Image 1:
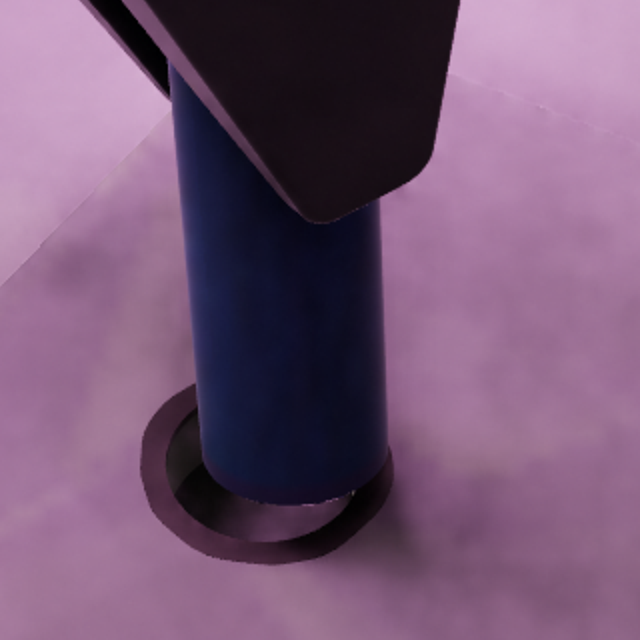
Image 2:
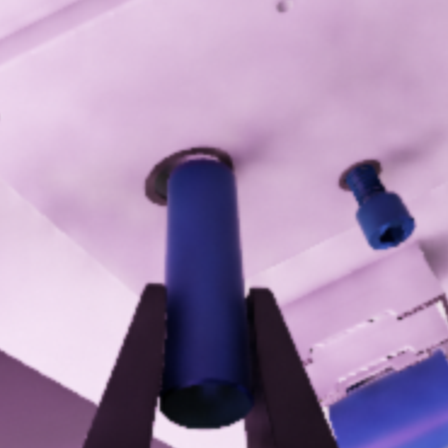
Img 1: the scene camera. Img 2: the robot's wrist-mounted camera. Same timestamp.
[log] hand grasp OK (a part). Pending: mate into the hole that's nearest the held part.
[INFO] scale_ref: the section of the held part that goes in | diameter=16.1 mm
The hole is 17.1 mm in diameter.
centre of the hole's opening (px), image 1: [263, 461]
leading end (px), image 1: [295, 451]
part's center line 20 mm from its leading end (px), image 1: [283, 253]
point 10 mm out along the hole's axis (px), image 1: [263, 386]
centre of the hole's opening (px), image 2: [189, 178]
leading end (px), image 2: [202, 181]
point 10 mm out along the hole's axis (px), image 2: [200, 214]
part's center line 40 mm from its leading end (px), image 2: [206, 351]
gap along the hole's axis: 3 mm
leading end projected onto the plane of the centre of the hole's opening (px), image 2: [199, 172]
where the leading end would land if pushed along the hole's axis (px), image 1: [295, 470]
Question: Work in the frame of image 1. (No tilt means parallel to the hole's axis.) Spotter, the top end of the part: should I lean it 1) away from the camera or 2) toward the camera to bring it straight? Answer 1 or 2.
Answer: 2
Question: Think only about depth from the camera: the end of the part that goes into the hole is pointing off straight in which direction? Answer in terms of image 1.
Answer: Toward the camera
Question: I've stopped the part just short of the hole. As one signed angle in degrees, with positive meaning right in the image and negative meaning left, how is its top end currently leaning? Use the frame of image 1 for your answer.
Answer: -3°
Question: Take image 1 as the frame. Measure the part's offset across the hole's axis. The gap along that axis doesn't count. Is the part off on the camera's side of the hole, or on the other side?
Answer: the camera's side
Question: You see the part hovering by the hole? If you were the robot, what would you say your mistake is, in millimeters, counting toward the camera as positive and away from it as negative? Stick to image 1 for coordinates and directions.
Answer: +1 mm
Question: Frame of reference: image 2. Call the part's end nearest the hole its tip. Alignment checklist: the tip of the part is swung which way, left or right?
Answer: right
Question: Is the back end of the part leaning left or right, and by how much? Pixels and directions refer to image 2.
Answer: Left, 12°
